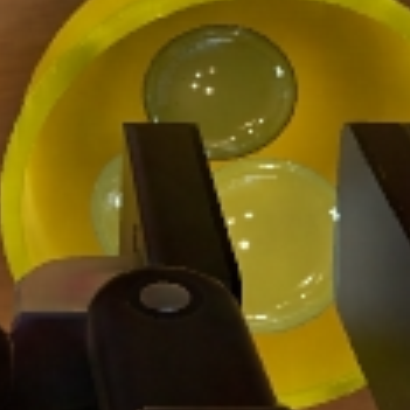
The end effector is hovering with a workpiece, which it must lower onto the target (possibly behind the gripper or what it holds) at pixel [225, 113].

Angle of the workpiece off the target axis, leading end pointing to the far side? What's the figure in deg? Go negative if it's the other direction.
+5
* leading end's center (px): x=256, y=237
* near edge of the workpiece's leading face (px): x=232, y=156
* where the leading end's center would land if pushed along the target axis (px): x=216, y=101
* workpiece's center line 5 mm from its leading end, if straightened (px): x=263, y=260
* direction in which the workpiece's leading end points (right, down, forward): [0.01, -0.31, 0.95]
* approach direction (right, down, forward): [0.02, -0.40, 0.92]
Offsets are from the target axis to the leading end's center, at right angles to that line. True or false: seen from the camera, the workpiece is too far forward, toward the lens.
True
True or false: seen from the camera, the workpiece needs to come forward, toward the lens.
False
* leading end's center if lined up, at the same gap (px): x=266, y=250
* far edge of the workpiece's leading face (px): x=280, y=314
